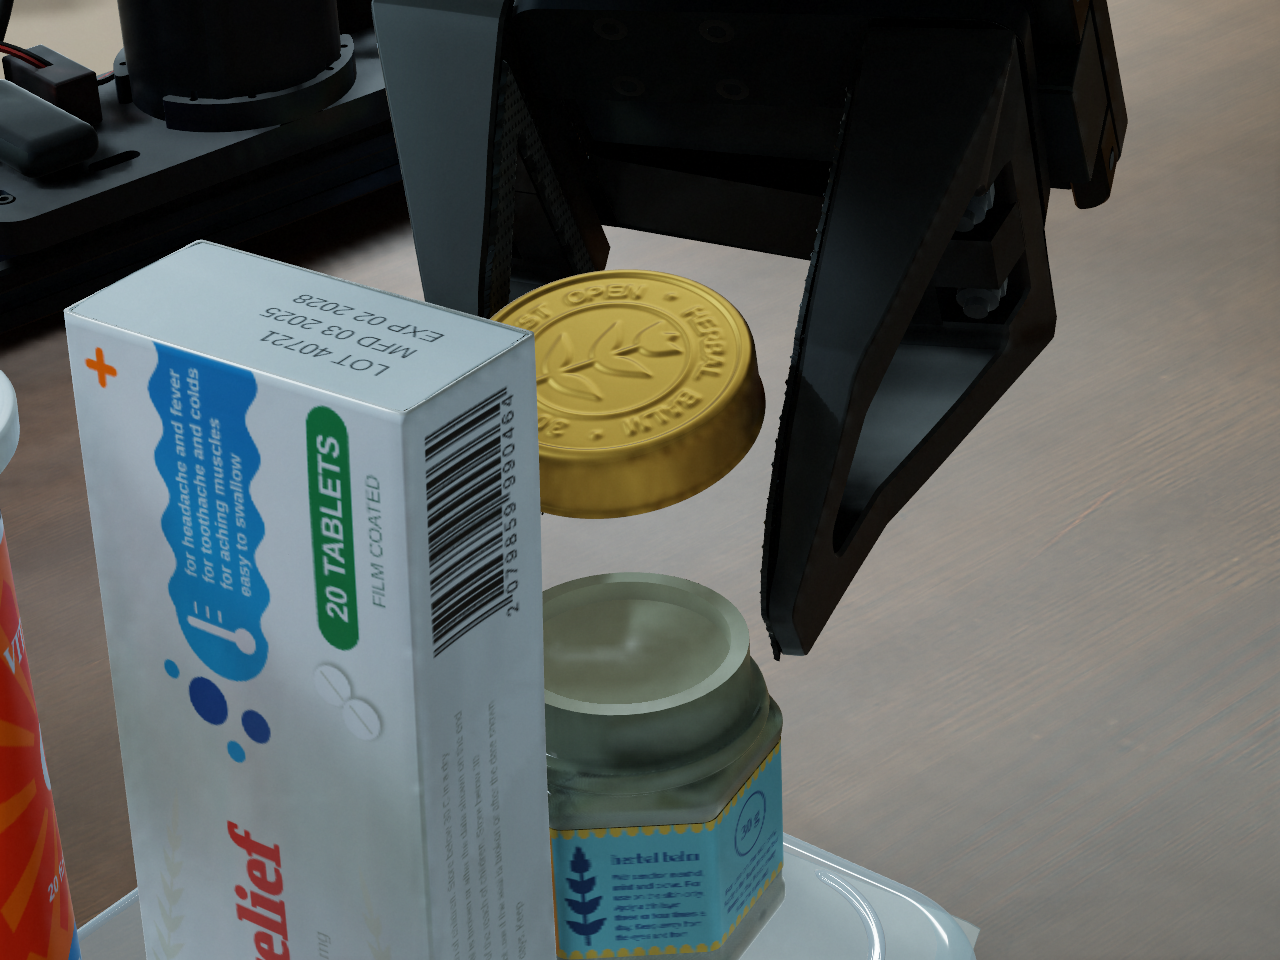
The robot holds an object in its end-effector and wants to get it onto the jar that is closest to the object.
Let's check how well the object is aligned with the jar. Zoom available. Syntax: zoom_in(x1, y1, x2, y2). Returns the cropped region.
zoom_in(410, 310, 950, 850)
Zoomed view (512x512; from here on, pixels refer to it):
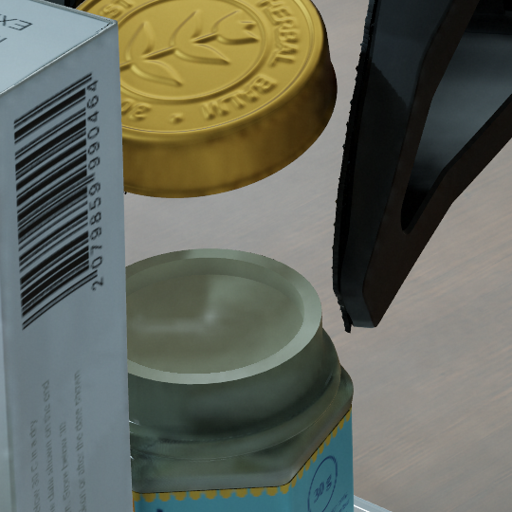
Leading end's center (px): [194, 102]
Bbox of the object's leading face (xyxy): [52, 10, 336, 201]
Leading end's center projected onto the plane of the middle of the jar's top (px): [206, 312]

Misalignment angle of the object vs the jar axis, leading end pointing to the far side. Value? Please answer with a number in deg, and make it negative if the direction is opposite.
11

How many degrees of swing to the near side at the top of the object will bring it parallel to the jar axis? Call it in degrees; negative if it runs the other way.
-11

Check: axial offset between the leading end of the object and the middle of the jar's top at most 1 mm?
No
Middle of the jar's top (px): [201, 313]
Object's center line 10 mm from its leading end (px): [185, 48]

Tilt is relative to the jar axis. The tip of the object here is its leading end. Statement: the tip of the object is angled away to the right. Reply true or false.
true

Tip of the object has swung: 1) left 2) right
2
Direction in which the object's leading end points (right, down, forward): [0.12, 0.74, 0.67]
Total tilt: 12°
